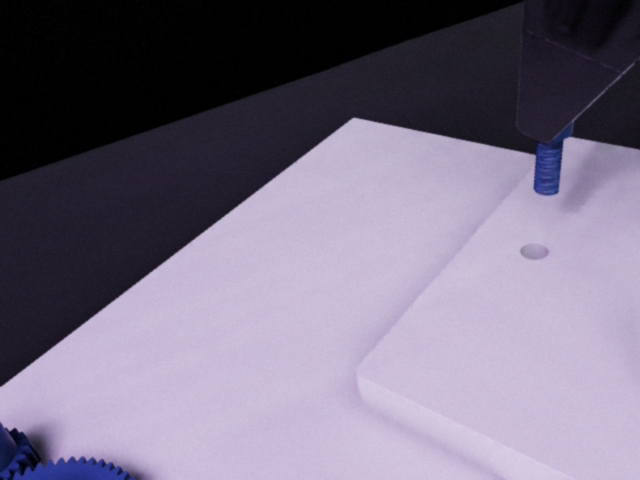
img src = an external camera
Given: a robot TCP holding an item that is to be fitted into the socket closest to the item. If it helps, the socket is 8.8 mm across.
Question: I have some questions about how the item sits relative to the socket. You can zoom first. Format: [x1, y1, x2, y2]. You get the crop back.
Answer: [430, 110, 610, 290]
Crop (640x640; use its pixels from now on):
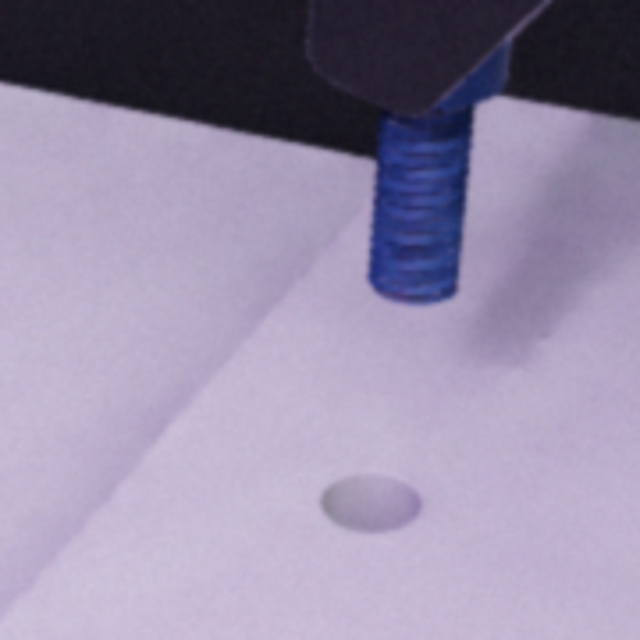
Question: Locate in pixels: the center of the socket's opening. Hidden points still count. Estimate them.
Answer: [370, 501]
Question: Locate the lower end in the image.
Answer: [411, 284]
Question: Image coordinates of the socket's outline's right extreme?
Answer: [420, 503]
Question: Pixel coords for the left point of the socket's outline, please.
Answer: [321, 499]
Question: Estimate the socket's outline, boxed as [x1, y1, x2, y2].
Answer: [322, 472, 419, 531]
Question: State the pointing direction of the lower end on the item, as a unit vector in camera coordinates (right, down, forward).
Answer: [0.10, 0.84, 0.53]
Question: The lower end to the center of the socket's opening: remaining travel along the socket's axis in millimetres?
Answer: 19.8 mm
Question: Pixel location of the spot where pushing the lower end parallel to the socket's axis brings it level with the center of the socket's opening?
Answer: [403, 456]
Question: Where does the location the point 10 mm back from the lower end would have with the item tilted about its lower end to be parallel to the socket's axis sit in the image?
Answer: [416, 190]
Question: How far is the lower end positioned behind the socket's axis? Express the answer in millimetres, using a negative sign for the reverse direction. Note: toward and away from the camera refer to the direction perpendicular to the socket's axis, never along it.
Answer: +7.1
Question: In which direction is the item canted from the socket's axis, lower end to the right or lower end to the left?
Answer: left
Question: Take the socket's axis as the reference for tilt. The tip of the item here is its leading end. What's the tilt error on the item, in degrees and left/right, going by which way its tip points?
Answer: 2.1° left
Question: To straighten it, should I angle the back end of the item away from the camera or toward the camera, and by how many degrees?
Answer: Toward the camera, 5.6 degrees
